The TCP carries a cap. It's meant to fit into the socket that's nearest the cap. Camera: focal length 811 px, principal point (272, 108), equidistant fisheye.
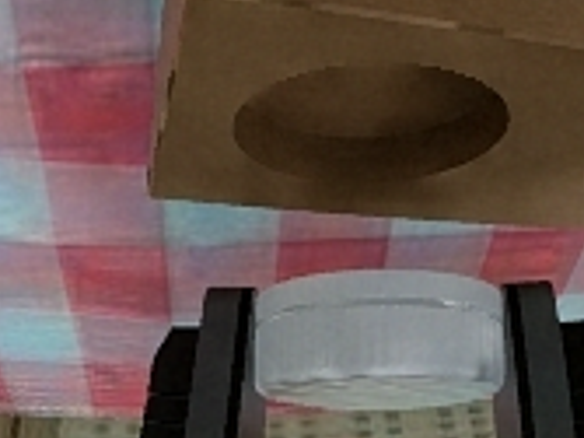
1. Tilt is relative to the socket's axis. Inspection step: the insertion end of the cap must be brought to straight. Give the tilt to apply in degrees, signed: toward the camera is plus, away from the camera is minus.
2°

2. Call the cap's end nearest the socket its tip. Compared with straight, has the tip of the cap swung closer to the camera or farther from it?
farther

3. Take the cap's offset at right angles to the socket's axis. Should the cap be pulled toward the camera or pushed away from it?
pulled

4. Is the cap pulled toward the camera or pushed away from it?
pushed
